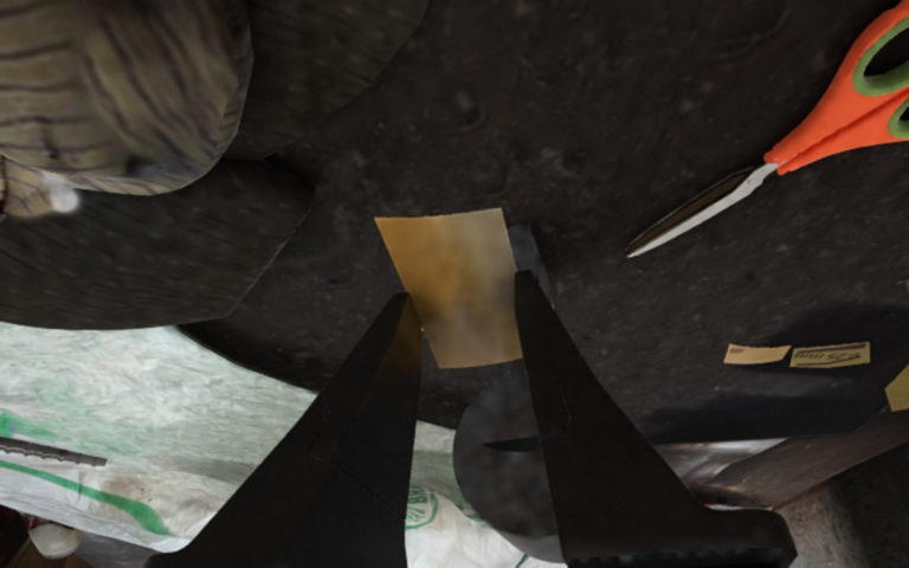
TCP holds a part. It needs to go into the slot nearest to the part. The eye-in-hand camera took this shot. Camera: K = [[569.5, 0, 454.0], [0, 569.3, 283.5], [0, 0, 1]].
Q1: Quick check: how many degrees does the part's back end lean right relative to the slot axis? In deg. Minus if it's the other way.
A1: -0.5
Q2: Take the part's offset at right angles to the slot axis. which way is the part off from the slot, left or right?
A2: left
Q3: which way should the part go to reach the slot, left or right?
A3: right
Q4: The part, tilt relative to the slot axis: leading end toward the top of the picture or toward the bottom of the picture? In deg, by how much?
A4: 18.0° down
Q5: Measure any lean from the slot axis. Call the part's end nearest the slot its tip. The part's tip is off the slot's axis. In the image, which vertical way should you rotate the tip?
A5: Up
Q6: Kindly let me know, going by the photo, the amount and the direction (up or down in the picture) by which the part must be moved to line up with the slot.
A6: Down, 15.5 mm
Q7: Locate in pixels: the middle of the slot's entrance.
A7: [535, 443]
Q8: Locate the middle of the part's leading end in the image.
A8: [488, 364]
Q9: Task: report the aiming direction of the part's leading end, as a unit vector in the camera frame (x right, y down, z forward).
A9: [0.32, 0.78, 0.54]
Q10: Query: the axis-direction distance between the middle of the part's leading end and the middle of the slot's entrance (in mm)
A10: 21.3
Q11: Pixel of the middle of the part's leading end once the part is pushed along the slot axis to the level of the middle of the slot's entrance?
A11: [508, 396]
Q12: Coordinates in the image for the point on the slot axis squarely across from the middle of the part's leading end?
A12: [516, 414]
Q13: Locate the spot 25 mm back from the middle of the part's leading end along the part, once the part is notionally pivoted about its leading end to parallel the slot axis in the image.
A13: [458, 316]
